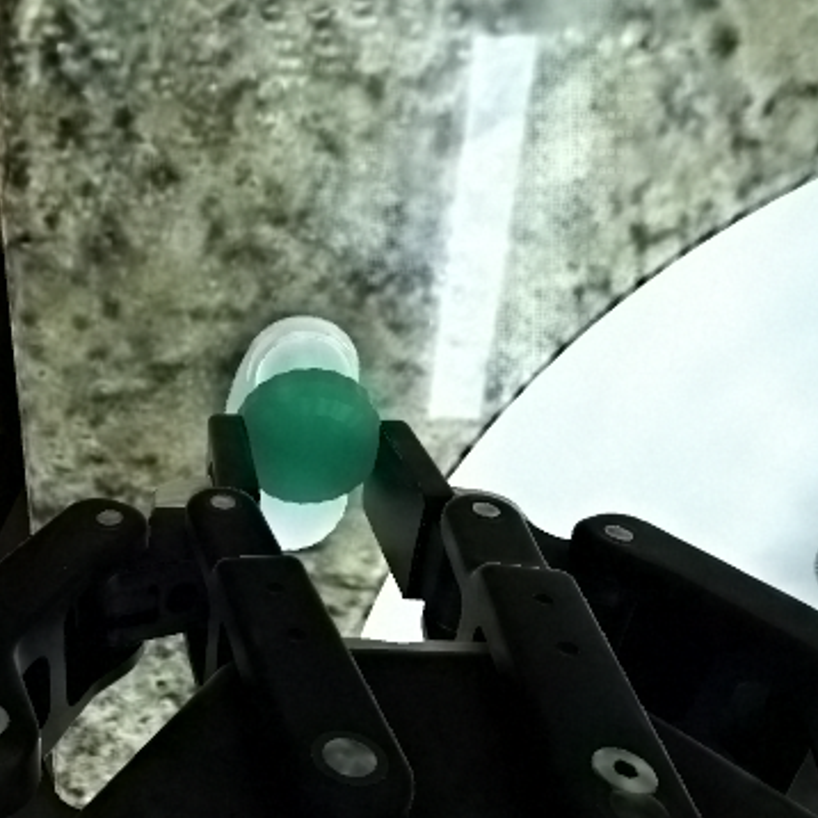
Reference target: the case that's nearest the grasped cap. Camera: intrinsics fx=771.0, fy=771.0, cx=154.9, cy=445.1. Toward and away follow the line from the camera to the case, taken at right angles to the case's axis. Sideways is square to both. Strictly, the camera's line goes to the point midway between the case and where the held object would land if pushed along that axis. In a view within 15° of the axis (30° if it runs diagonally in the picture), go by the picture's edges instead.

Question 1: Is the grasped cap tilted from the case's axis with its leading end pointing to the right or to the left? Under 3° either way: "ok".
Right
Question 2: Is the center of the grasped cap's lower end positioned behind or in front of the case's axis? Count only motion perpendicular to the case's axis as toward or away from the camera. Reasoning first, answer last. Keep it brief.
Leading end at (306, 428), case at (303, 383)
Gap along the axis ≈ 24.0 mm
Pushed straight on, it lands at (295, 392)
Its miss has a component of 5.7 px away from the viewer
Scale that way ≈ 3.77 px/mm
Offset = 5.7 / 3.77 = 1.5 mm
=> Behind
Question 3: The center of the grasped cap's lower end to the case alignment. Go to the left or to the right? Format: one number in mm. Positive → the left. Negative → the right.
-2.6
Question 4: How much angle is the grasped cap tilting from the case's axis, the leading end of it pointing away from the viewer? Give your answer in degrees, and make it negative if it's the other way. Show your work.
Leading end at (306, 428)
10 mm back along its center line: (309, 456)
If it were straight, that would be at (311, 446)
The difference has a component of 9.3 px away from the viewer
At about 4.33 px/mm, that's 9.3 / 4.33 = 2.1 mm
Its back end leans asin(2.1 / 10) = 12° that way, so its leading end points toward the viewer
=> -12
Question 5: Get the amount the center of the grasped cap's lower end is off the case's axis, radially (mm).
3.0 mm
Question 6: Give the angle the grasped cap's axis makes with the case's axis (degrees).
14°
